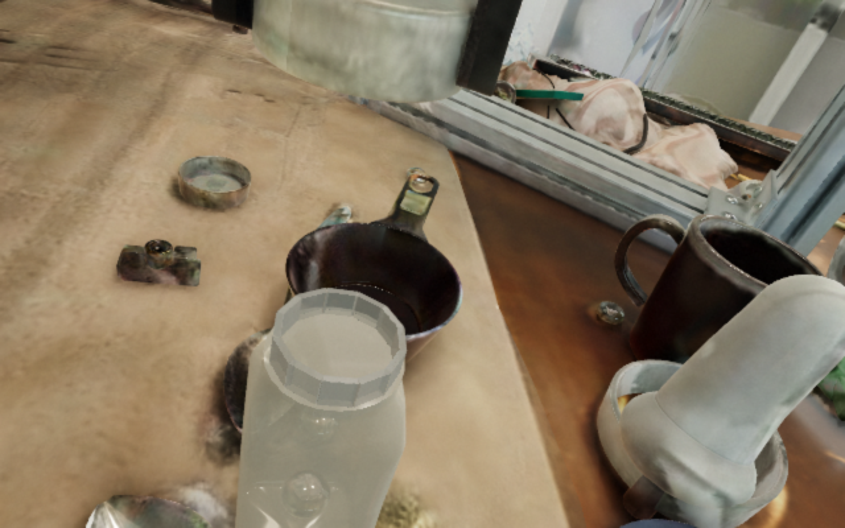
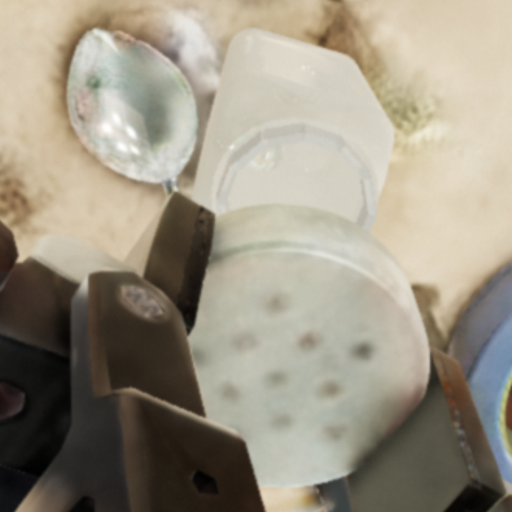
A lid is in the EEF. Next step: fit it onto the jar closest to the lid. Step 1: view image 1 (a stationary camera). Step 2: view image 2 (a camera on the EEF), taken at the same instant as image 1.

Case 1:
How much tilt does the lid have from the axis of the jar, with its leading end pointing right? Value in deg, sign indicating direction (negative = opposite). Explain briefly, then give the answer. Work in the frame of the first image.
Leading end at (361, 59)
10 mm back along its center line: (371, 5)
If it were straight, that would be at (372, 5)
The difference has a component of 0.9 px left
At about 5.56 px/mm, that's 0.9 / 5.56 = 0.2 mm
Its back end leans asin(0.2 / 10) = 1° that way, so its leading end points right
Answer: 1
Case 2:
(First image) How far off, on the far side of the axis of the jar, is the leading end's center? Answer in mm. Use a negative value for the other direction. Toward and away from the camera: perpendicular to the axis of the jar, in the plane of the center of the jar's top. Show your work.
The first image: leading end at (361, 59), jar at (341, 331)
The second image: leading end at (280, 323), jar at (297, 210)
Let g be the gap along the axis, d the offset away from the first image's camera, and s the offset to the right in the first image
s ≈ -8.1 mm
In the first image it looks 51.7 mm out along the axis: 0.72 g + 0.69 d + 0.03 s = 51.7
In the second image it looks 16.8 mm out along the axis: 0.34 g - 0.78 d + 0.53 s = 16.8
Solving: g = 69.2 mm, d = 3.1 mm
Answer: 3.1
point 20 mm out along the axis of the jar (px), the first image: (355, 272)
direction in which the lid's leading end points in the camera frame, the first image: [-0.23, 0.77, 0.59]
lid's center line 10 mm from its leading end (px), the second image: (280, 355)
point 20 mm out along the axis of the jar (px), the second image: (301, 244)
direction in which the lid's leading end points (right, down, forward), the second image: [0.03, -0.17, 0.98]
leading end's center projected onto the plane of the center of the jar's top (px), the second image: (270, 182)
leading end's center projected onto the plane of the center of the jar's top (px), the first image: (313, 317)
